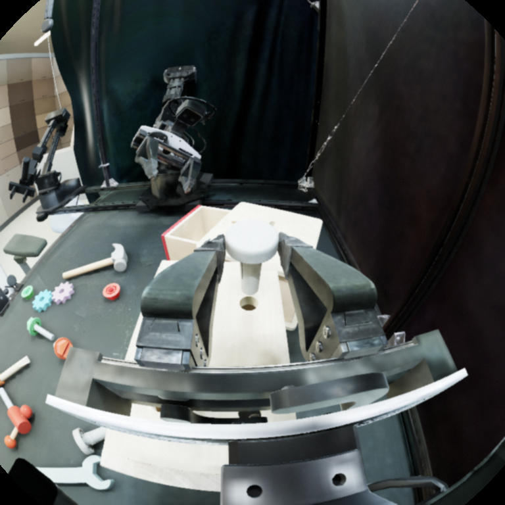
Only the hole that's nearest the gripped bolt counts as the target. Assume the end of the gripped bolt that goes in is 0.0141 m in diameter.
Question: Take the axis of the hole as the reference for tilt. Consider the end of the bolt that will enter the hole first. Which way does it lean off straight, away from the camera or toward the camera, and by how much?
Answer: Away from the camera, 6.0°
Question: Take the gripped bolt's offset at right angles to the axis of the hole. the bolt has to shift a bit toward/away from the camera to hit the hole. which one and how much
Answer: away, 4.0 mm
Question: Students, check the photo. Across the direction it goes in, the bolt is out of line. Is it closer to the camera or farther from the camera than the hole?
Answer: Closer
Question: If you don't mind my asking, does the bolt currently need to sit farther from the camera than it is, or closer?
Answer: farther
